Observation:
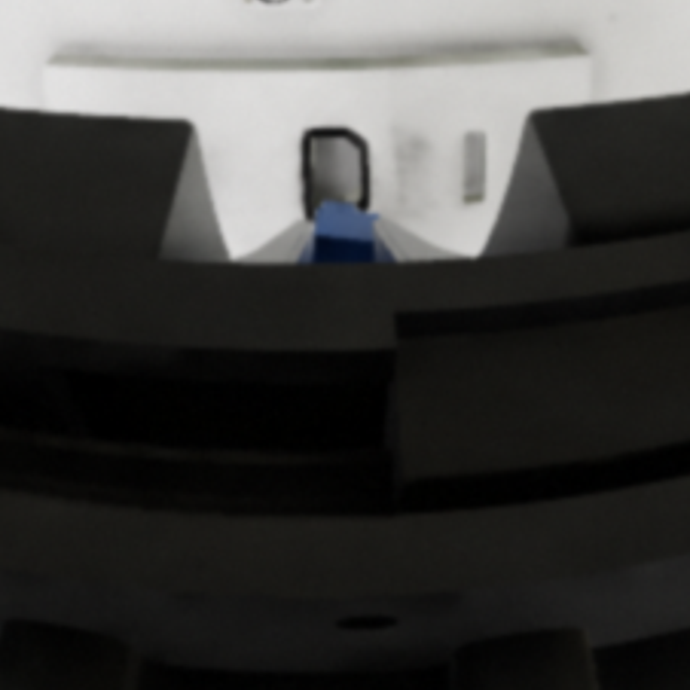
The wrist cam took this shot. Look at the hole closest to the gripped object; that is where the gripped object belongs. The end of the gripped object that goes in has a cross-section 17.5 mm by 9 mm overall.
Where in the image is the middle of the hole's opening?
x=337, y=176
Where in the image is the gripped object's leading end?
x=340, y=241
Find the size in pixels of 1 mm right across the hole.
4.8
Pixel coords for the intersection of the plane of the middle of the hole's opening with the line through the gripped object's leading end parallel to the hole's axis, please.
x=339, y=204
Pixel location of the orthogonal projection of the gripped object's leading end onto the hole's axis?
x=337, y=211
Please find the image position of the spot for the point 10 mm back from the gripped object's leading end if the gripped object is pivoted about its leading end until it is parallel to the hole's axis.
x=340, y=265
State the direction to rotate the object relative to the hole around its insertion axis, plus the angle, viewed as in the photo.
counterclockwise, 9°
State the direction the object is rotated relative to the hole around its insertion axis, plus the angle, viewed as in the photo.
clockwise, 9°
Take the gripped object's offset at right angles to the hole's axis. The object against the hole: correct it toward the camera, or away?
toward the camera
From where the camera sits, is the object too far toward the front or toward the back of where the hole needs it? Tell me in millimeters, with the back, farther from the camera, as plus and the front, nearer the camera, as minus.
+7 mm
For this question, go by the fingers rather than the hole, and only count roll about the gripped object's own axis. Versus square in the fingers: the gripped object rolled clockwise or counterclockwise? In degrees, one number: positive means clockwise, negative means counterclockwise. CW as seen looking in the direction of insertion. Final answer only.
8
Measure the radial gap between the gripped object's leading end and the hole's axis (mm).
7
